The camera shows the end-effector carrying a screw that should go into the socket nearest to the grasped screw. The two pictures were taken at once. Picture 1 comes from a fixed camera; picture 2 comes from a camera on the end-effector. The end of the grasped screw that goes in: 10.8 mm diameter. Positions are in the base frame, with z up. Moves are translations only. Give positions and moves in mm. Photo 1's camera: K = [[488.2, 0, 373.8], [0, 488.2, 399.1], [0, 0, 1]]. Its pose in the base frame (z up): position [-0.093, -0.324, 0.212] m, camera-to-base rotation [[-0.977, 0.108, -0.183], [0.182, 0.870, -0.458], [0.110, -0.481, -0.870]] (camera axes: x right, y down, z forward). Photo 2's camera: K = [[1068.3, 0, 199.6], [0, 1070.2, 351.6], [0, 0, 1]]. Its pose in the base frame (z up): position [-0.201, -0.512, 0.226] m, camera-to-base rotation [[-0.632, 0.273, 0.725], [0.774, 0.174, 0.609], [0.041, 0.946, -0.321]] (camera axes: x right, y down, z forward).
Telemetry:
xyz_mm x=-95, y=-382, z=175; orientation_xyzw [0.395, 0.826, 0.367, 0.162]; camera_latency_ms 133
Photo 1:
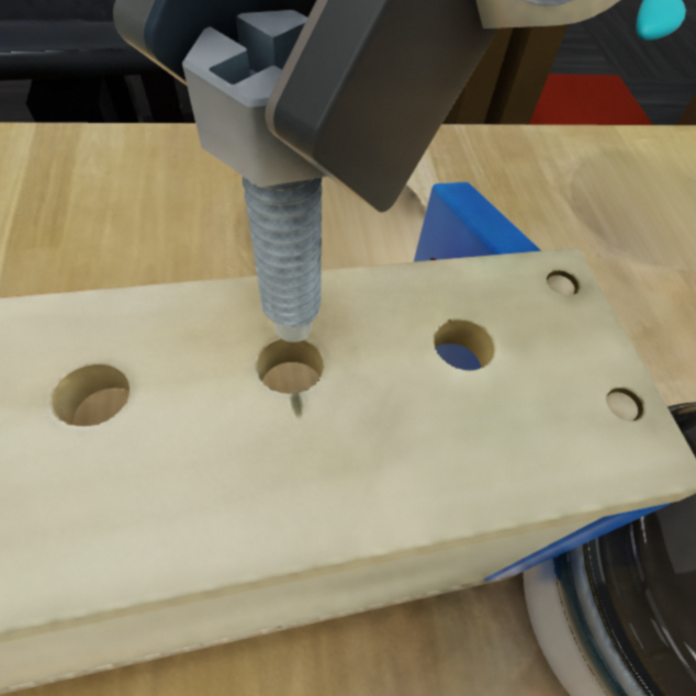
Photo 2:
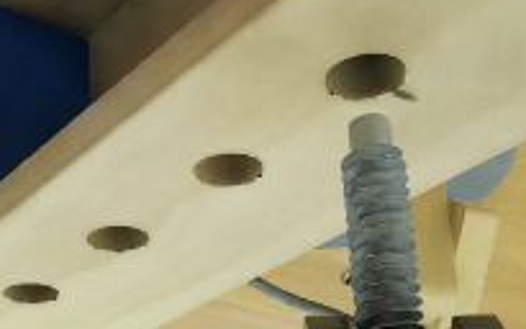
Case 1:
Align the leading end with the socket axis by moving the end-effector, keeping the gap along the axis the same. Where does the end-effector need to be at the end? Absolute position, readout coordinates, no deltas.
x=-94, y=-380, z=175

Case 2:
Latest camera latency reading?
133 ms
